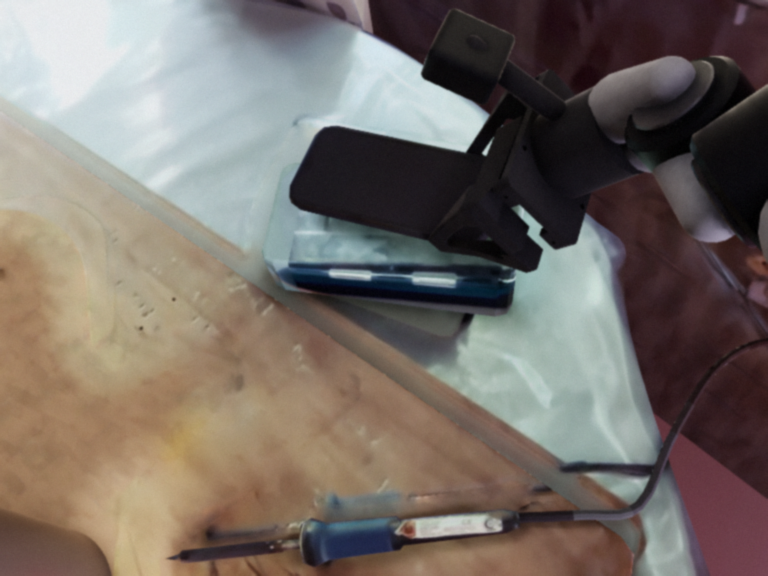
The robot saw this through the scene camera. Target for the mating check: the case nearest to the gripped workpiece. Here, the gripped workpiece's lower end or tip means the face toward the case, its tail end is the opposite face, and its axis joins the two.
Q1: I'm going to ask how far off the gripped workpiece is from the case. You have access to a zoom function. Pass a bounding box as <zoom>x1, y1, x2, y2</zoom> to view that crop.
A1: <zoom>180, 0, 630, 450</zoom>
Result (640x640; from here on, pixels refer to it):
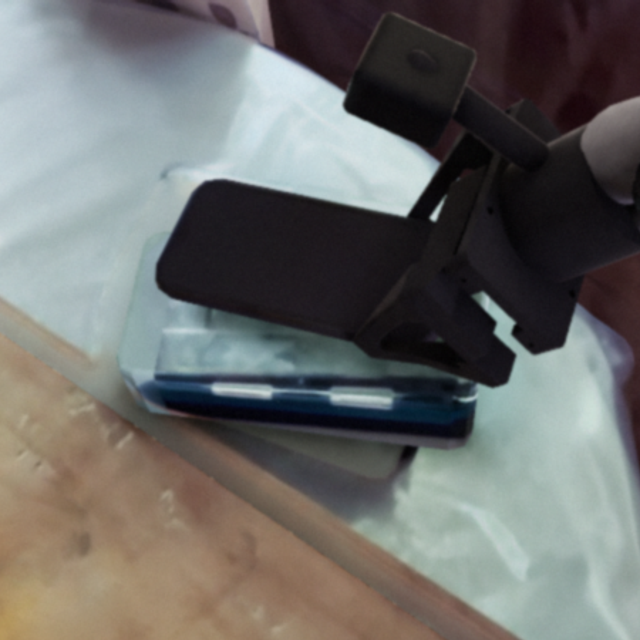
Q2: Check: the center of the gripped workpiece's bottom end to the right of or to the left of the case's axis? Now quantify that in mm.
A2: right, 9.0 mm
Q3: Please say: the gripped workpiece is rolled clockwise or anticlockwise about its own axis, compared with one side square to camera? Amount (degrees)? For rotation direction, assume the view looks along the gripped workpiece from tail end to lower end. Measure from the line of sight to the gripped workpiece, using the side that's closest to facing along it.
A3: clockwise, 29 degrees
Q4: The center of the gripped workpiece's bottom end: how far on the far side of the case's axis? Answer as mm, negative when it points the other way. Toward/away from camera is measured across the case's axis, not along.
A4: 8.4
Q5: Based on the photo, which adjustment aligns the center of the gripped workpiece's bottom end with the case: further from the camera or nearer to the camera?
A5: nearer
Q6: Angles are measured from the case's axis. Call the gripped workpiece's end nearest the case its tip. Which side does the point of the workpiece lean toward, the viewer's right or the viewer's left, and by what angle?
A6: The viewer's right, 2°
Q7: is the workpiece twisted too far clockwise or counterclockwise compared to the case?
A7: clockwise
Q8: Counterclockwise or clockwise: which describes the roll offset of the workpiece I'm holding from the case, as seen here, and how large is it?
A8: Clockwise, 13°.
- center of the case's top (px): [302, 313]
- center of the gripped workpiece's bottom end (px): [312, 267]
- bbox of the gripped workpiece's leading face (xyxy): [161, 189, 472, 352]
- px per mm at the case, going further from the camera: 1.5
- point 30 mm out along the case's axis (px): [296, 281]
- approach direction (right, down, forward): [0.11, 0.46, 0.88]
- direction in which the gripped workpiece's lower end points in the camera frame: [0.13, 0.46, 0.88]
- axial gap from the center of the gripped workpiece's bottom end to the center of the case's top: 28.6 mm
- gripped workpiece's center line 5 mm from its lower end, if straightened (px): [311, 261]
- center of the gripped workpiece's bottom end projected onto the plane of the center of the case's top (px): [316, 297]
